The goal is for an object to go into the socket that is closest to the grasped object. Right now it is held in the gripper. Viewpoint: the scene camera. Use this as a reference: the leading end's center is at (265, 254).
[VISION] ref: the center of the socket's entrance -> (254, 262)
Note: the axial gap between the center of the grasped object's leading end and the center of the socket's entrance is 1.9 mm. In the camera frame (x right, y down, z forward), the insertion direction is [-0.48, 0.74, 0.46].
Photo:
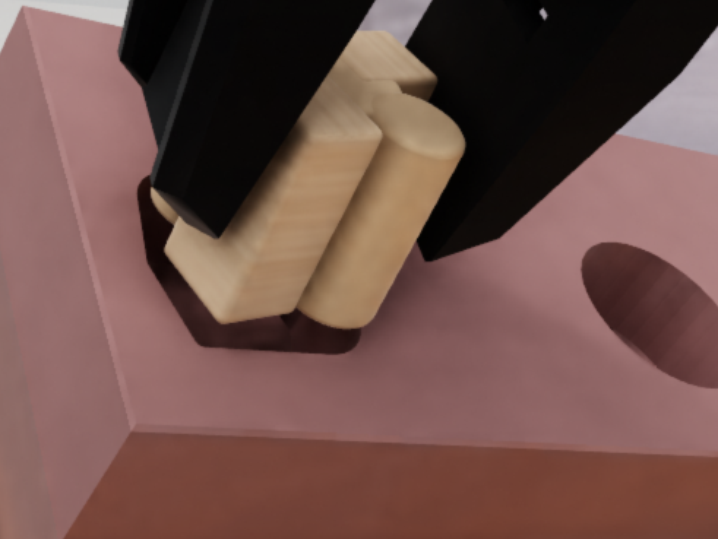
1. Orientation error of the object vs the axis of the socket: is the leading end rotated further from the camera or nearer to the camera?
Nearer
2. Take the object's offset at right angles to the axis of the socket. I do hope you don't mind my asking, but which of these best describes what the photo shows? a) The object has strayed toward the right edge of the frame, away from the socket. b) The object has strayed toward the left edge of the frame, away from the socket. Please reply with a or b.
a
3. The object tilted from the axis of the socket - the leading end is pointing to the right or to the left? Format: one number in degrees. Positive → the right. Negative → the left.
5
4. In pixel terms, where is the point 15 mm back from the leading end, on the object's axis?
(314, 155)
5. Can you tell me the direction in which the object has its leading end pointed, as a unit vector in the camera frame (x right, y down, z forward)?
[-0.41, 0.81, 0.41]
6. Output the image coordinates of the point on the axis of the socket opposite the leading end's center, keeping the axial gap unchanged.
(260, 251)
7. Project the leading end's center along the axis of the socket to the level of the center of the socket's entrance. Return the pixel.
(258, 264)
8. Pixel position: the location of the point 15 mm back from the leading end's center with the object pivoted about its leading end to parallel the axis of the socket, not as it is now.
(322, 165)
